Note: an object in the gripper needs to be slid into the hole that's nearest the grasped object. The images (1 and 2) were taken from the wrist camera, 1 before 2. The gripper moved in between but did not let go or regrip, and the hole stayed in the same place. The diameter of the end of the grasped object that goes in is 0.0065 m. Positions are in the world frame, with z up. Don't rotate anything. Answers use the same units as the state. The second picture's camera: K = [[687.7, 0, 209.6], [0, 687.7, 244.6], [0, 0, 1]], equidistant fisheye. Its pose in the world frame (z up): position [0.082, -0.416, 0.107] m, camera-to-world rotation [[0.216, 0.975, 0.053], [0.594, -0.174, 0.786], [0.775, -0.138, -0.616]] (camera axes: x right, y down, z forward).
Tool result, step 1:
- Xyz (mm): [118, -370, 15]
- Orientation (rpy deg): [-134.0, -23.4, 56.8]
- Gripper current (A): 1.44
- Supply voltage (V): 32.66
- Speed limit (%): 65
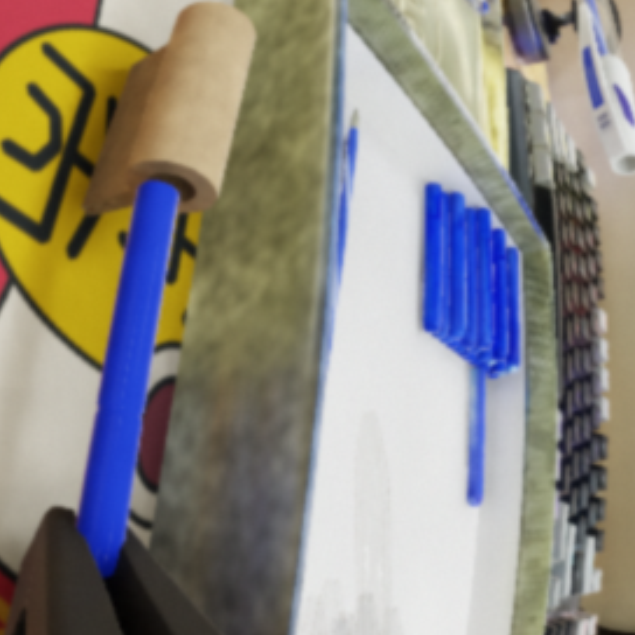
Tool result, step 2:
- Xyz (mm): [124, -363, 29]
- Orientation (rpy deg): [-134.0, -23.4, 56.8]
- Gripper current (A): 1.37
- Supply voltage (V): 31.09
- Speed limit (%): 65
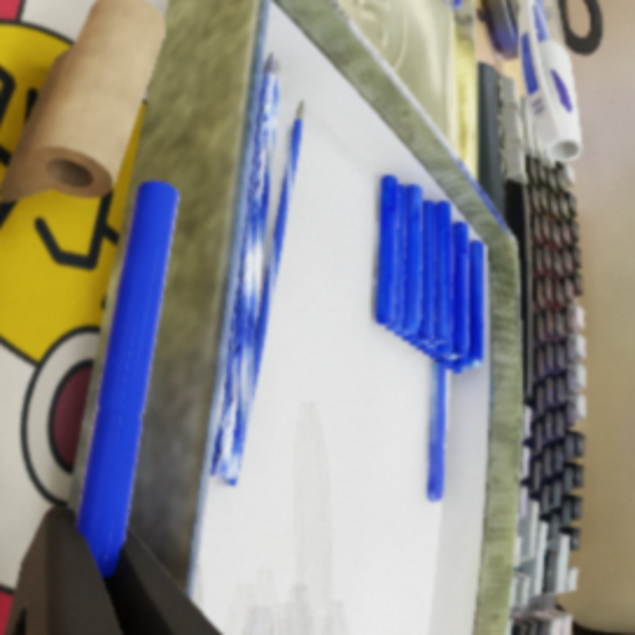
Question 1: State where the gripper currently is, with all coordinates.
[124, -363, 29]
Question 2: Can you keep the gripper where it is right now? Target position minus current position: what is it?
[0, 0, 0]
